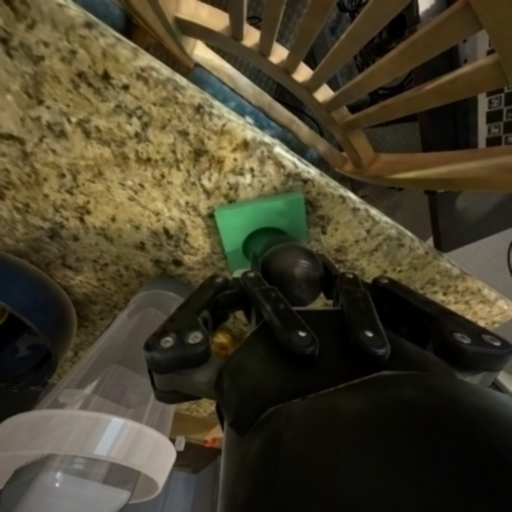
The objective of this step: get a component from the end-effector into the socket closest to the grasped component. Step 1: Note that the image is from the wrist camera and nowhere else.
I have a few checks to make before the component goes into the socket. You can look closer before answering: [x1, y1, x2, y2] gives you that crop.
[220, 190, 350, 320]
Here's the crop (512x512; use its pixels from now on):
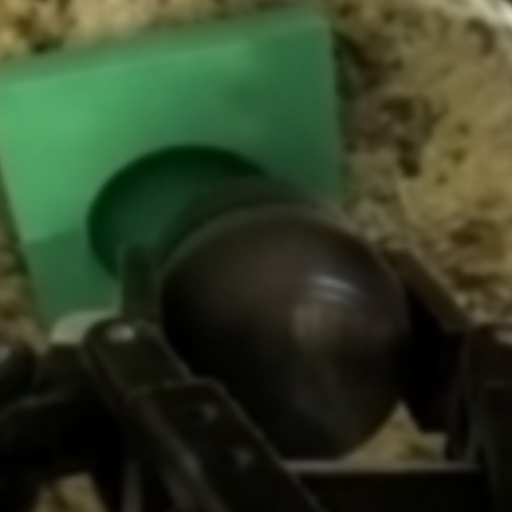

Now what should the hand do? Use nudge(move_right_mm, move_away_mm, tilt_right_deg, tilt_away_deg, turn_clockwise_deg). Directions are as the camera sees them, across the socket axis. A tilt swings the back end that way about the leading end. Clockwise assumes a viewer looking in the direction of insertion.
nudge(-13.7, 1.4, -1, 1, 0)

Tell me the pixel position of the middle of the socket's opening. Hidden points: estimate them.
[189, 245]

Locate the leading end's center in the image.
[253, 272]

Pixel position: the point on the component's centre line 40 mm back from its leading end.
[287, 381]

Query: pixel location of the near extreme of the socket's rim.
[167, 147]

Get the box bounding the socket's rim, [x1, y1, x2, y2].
[82, 145, 295, 333]

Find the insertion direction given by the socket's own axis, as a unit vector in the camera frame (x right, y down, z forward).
[-0.02, -0.49, 0.87]

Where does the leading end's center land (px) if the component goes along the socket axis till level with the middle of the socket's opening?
[242, 229]

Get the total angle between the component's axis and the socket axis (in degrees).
1°
